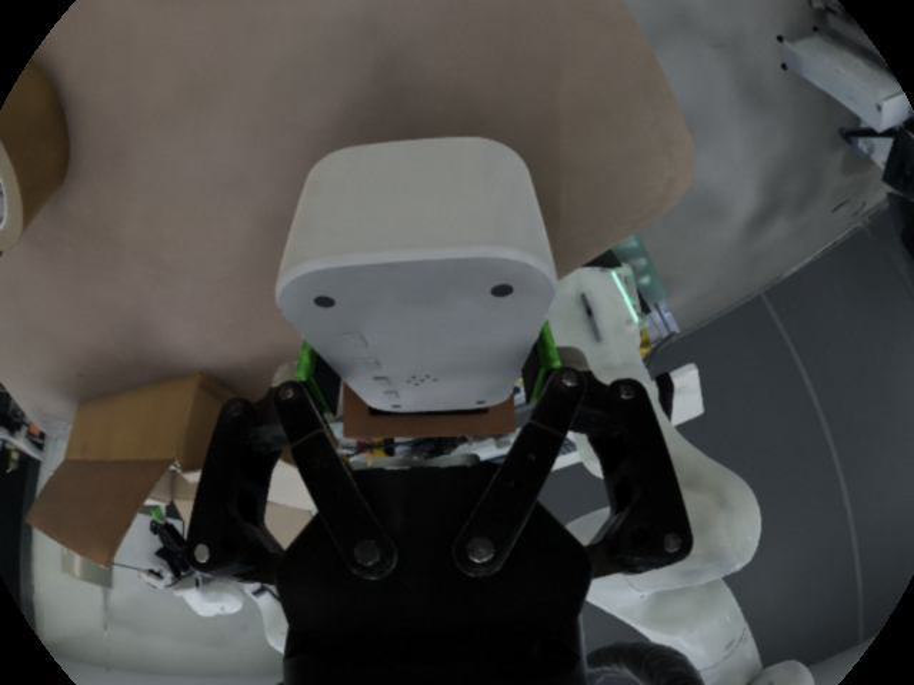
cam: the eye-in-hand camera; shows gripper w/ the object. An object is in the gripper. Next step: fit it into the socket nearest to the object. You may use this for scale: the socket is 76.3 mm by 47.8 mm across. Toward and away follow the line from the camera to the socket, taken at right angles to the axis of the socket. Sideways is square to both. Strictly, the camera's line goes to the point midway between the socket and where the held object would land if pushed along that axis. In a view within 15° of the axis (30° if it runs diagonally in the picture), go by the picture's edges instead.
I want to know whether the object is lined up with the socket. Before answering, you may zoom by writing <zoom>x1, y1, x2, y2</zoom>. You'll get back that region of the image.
<zoom>290, 80, 800, 590</zoom>
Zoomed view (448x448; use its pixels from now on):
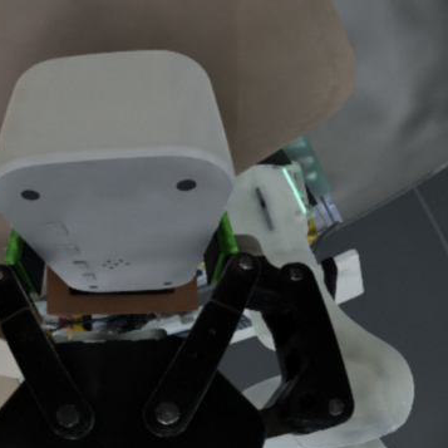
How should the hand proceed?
Swing the object's rear end 18° toward the bottom of the picture and 10° to the far side, pivoting on its leading end. Then slide it straight in.
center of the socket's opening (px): [123, 261]
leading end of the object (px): [130, 258]
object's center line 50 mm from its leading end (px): [124, 225]
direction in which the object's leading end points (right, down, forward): [0.01, 0.41, 0.91]
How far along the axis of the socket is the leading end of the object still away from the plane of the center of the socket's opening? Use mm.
Can't tell exactly from this far: roughly 8 to 31 mm. A closer look would settle it.
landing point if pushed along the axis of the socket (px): [124, 261]
